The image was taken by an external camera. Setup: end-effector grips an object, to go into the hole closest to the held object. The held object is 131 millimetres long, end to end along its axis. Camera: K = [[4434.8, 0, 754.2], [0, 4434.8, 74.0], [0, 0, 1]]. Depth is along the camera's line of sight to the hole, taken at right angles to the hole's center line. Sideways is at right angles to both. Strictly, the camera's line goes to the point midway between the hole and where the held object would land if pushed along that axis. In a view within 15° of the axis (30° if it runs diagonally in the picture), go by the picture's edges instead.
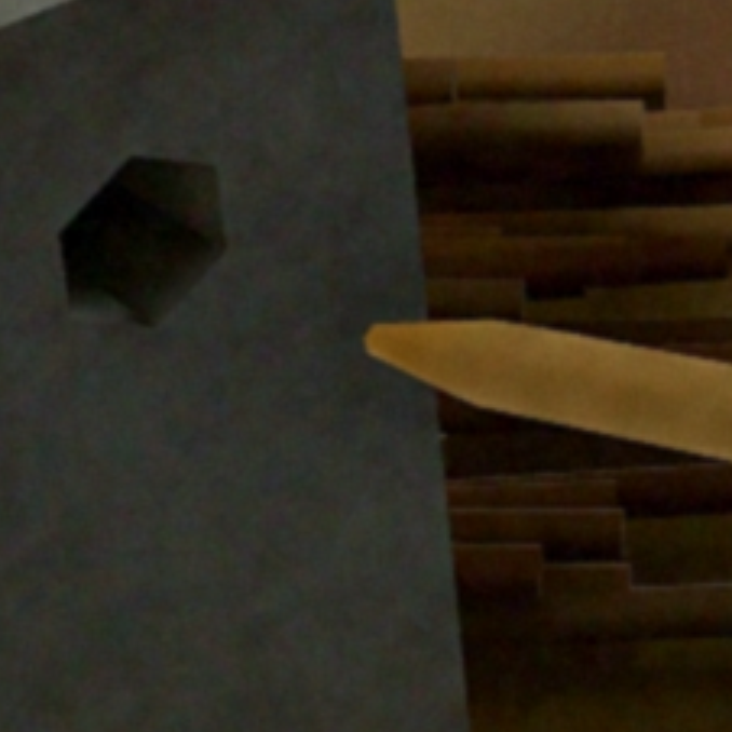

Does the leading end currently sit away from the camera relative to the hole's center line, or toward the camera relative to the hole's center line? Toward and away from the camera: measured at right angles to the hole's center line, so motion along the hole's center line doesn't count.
Away

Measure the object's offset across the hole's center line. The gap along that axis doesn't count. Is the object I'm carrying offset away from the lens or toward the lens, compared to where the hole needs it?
It's offset away from the lens.

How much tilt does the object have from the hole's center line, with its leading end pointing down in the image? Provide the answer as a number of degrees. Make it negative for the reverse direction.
11

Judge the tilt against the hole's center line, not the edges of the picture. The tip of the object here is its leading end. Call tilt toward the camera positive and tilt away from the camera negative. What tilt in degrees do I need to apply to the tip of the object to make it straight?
+11°

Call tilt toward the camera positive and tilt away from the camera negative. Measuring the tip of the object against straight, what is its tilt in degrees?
-11°
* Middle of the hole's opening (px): [144, 242]
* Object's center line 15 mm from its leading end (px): [586, 382]
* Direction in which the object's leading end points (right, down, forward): [-0.64, -0.07, 0.77]

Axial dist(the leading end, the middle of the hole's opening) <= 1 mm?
No
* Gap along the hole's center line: 14.8 mm
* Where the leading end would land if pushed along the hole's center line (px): [183, 220]
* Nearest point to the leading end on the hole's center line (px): [337, 363]
